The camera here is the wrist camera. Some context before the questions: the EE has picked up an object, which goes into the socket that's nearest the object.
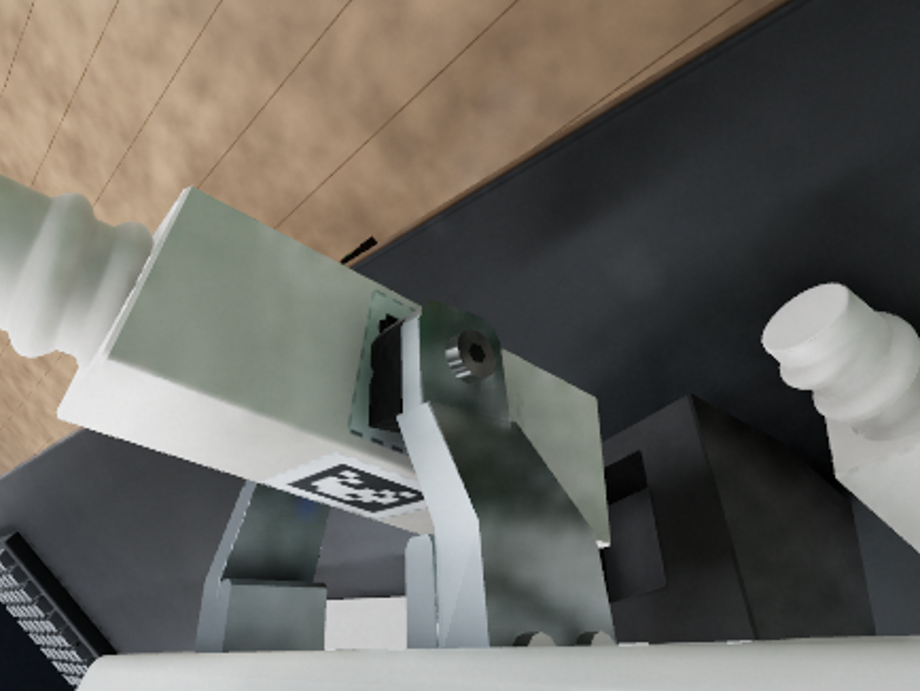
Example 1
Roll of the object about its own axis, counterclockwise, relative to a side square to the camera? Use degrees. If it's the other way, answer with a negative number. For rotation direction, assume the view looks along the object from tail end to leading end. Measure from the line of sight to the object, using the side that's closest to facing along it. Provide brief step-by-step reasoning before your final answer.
Across its leading end, its midline runs from (546, 414) to (552, 554)
Square to the camera, that would run from (568, 413) to (528, 549)
So it's rolled about 26° counterclockwise
=> +26
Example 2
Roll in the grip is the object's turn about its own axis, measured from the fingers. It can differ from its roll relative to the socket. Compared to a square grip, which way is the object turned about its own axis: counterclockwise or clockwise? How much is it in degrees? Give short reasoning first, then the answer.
Across its leading end, its midline runs from (546, 414) to (552, 554)
Square in the fingers, that would run from (545, 414) to (553, 554)
So it's rolled about 1° clockwise
=> 1° clockwise
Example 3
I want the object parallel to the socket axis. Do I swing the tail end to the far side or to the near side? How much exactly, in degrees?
10° to the far side
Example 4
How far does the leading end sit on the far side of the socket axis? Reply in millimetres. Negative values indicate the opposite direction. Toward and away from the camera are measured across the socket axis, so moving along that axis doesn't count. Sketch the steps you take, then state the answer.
Leading end at (549, 479), socket at (604, 531)
Gap along the axis ≈ 29.6 mm
Pushed straight in, it lands at (645, 522)
Its miss has a component of 38.2 px to the near side
Scale that way ≈ 3.01 px/mm
Offset = 38.2 / 3.01 = 12.7 mm
=> -12.7
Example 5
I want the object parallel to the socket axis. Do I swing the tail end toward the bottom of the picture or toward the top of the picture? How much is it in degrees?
1° up
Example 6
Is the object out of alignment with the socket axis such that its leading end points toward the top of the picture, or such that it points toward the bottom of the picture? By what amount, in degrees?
1° up
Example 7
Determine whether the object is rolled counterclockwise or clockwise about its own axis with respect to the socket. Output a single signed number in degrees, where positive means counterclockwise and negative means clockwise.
-8
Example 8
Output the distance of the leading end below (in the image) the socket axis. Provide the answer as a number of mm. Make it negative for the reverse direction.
-6.0
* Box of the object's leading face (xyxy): [500, 397, 613, 560]
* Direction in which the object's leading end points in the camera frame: [0.79, 0.46, 0.40]
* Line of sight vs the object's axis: 45°
